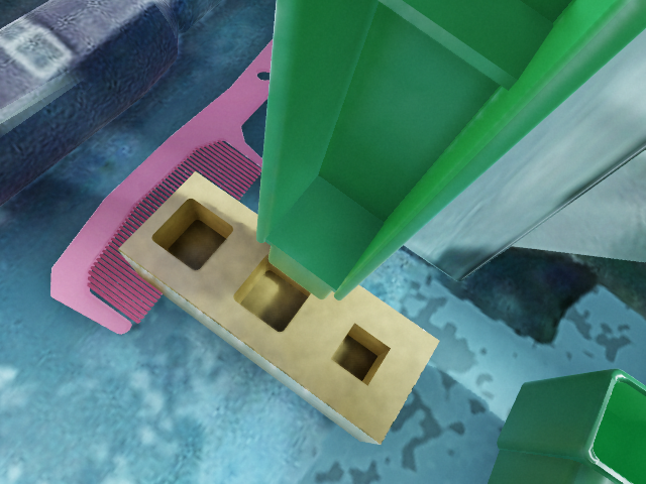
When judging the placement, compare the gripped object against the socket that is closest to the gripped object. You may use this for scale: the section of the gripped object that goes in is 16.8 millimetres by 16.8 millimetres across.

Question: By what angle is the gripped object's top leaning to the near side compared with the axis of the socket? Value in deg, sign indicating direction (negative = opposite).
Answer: 4

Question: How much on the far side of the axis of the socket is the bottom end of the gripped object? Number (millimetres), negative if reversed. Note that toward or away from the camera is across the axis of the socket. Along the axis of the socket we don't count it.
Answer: 4.2

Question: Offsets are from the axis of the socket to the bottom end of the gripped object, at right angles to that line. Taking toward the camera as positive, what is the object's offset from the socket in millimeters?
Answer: -4.2 mm
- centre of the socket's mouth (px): (274, 291)
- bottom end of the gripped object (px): (314, 255)
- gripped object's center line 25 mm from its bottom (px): (333, 218)
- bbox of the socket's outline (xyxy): [231, 251, 316, 334]
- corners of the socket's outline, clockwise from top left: (268, 251), (316, 285), (281, 334), (231, 297)
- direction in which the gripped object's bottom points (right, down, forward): [-0.17, 0.31, 0.94]
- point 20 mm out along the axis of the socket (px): (276, 269)
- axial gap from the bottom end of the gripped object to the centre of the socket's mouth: 23.1 mm
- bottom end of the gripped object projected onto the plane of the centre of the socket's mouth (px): (305, 283)
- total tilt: 5°
